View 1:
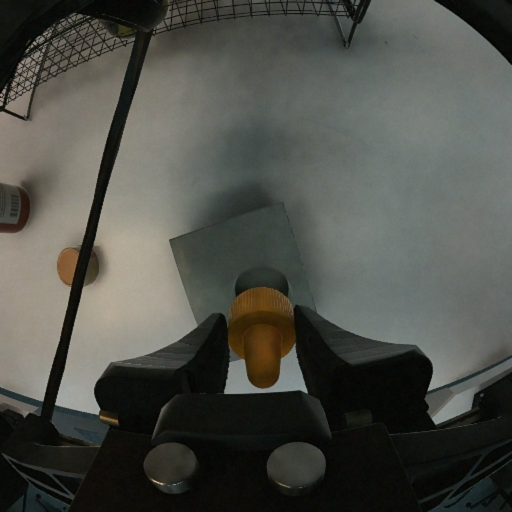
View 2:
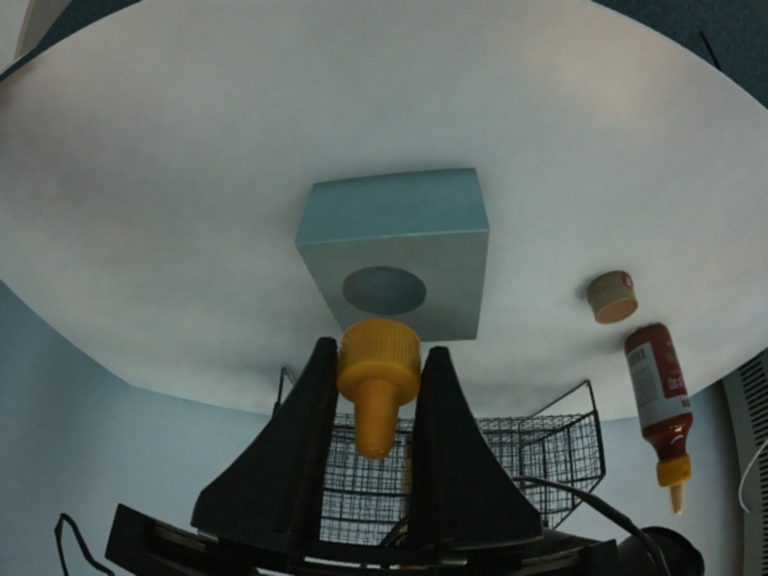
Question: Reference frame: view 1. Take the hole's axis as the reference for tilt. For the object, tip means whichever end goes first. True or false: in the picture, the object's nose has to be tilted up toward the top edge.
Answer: False

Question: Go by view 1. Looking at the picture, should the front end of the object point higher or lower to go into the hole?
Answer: lower

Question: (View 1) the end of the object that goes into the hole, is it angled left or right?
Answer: left

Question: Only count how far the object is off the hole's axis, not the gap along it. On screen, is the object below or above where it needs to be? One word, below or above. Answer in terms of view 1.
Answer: below

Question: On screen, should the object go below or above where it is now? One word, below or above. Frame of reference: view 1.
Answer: above

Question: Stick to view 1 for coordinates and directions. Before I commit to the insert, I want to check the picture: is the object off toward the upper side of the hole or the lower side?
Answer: It's off toward the lower side in the picture.
